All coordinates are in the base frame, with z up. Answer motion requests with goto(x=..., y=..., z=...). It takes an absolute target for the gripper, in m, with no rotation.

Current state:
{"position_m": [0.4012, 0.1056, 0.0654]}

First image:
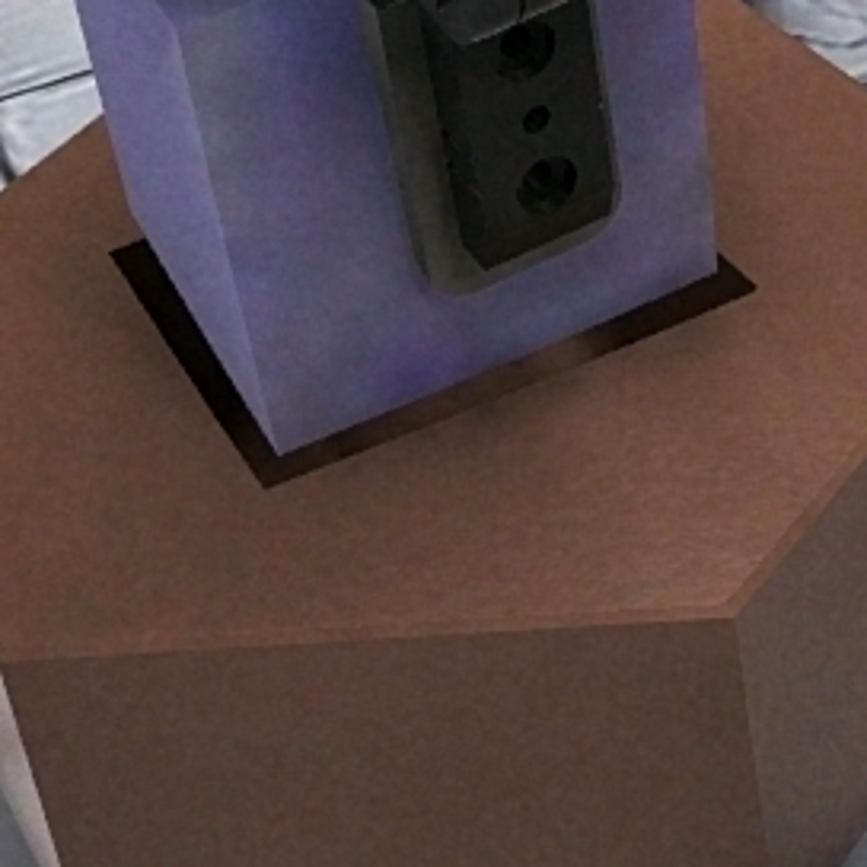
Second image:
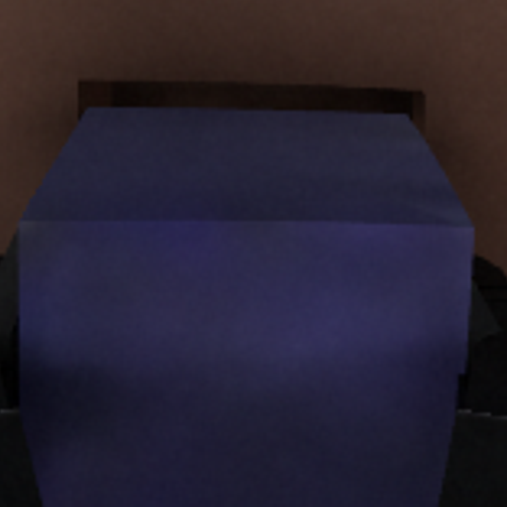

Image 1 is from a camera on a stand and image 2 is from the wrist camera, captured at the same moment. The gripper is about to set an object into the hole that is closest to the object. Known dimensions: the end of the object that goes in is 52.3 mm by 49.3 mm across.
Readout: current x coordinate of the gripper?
0.4012

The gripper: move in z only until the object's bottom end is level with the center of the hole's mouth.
goto(x=0.4012, y=0.1056, z=0.0612)
